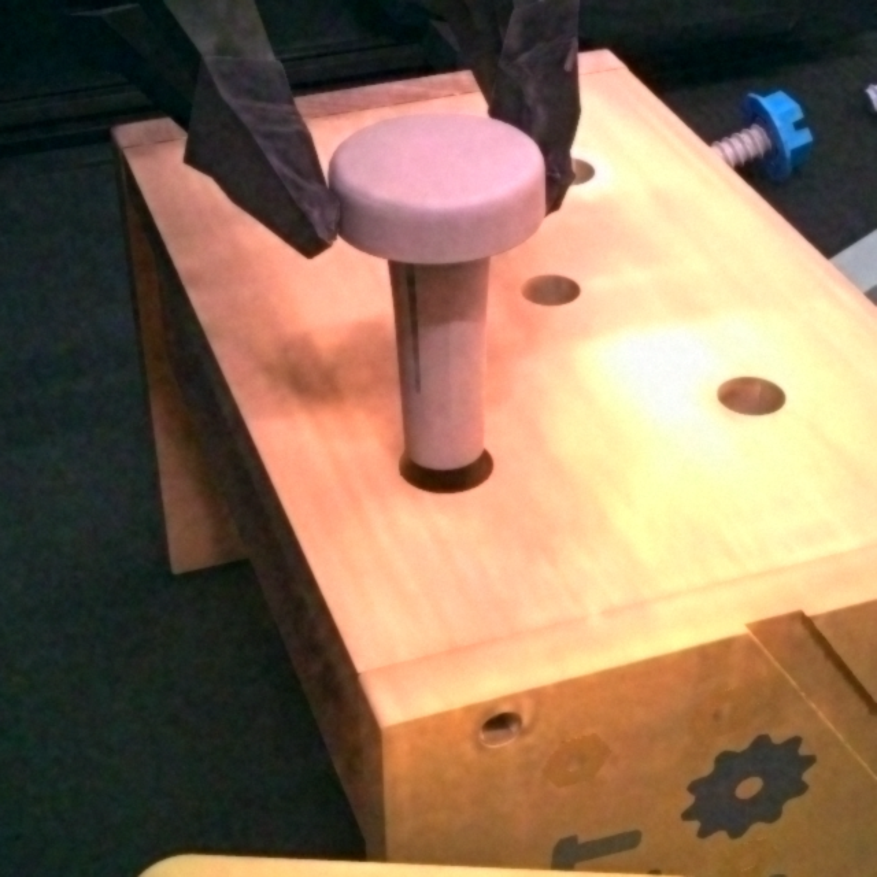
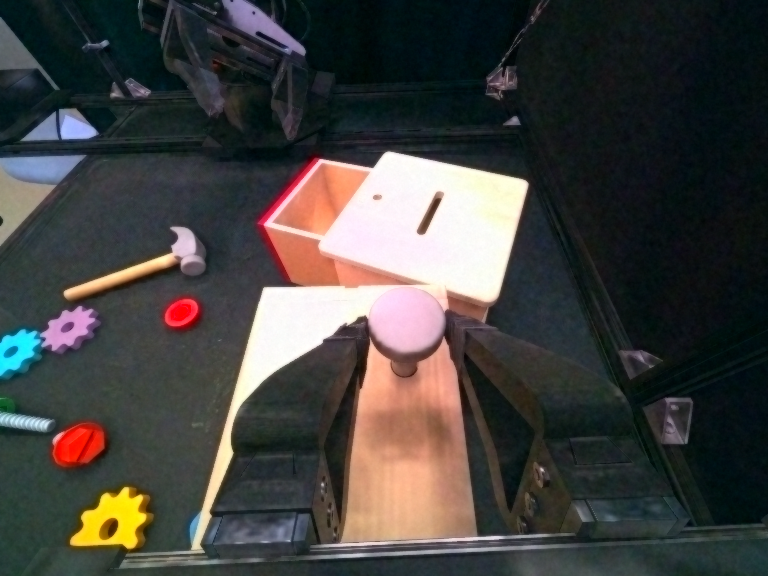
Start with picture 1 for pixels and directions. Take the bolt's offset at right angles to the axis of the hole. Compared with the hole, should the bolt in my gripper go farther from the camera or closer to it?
It should go closer to the camera.

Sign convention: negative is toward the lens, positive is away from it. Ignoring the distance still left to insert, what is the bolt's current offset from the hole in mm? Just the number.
1.7
